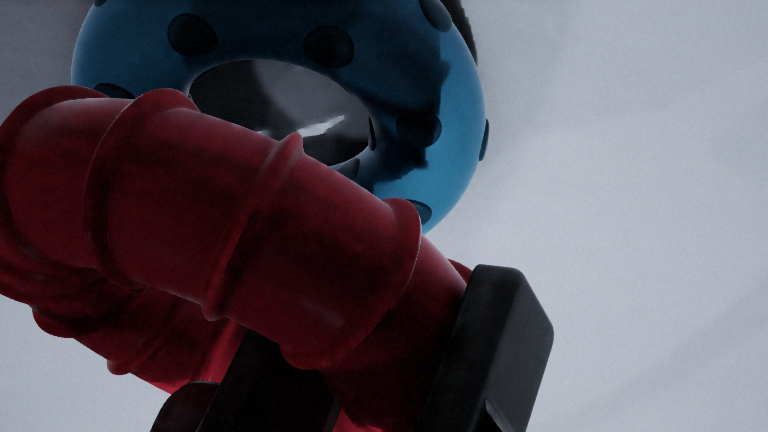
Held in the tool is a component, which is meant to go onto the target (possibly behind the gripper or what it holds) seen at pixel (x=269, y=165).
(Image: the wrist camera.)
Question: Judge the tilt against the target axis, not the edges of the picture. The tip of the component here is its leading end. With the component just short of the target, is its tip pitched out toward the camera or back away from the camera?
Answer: Out toward the camera
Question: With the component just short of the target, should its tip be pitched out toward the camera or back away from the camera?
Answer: Back away from the camera
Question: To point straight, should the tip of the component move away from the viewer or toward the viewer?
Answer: away
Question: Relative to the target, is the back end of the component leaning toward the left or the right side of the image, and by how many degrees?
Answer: Toward the left side, 12.9 degrees
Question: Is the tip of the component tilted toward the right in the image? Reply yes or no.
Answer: yes
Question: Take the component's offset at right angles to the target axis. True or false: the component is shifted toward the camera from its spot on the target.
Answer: True
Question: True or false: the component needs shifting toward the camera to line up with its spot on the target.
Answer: False
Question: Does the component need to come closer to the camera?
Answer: No.
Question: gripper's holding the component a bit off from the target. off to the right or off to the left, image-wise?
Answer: to the right
